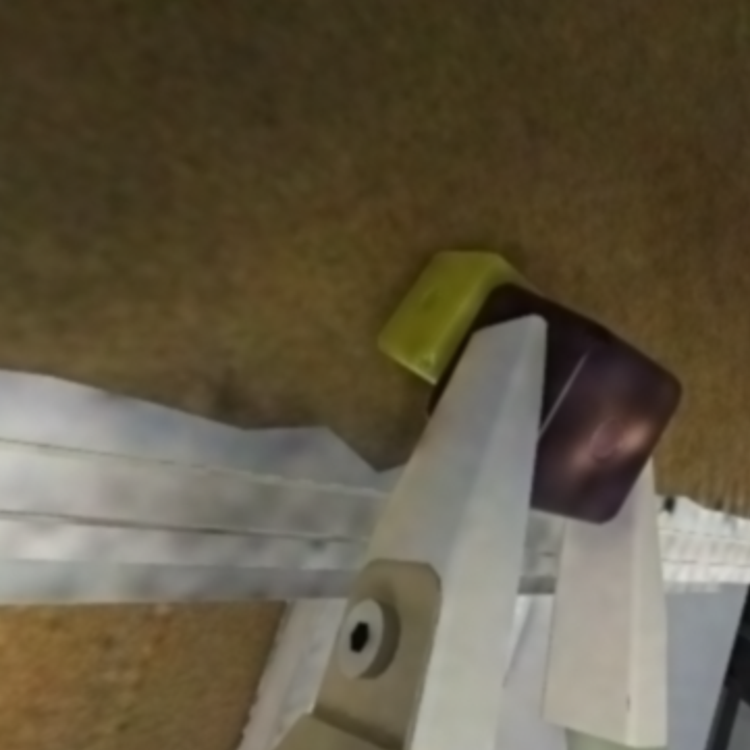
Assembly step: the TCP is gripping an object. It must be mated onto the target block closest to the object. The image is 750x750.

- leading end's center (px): (508, 367)
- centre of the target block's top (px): (506, 342)
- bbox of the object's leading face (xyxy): [415, 274, 585, 445]
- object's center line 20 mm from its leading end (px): (558, 403)
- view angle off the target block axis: 33 deg
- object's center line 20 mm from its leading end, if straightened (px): (559, 385)
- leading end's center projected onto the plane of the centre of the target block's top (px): (493, 362)
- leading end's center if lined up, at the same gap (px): (522, 347)

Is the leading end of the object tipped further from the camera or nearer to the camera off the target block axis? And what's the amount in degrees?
5 deg nearer

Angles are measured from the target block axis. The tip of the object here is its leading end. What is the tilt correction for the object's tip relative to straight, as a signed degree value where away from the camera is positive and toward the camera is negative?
+5°

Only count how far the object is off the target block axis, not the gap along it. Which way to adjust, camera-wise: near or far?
Far.

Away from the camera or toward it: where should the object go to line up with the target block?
Away from it

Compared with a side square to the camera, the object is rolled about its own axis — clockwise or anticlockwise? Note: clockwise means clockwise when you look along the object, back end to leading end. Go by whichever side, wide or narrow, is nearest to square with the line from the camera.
anticlockwise

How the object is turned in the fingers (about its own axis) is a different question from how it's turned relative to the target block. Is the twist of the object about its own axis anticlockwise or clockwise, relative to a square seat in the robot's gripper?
anticlockwise

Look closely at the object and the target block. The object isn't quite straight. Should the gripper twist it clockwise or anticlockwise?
clockwise

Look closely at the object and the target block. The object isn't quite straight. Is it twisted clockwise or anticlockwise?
anticlockwise
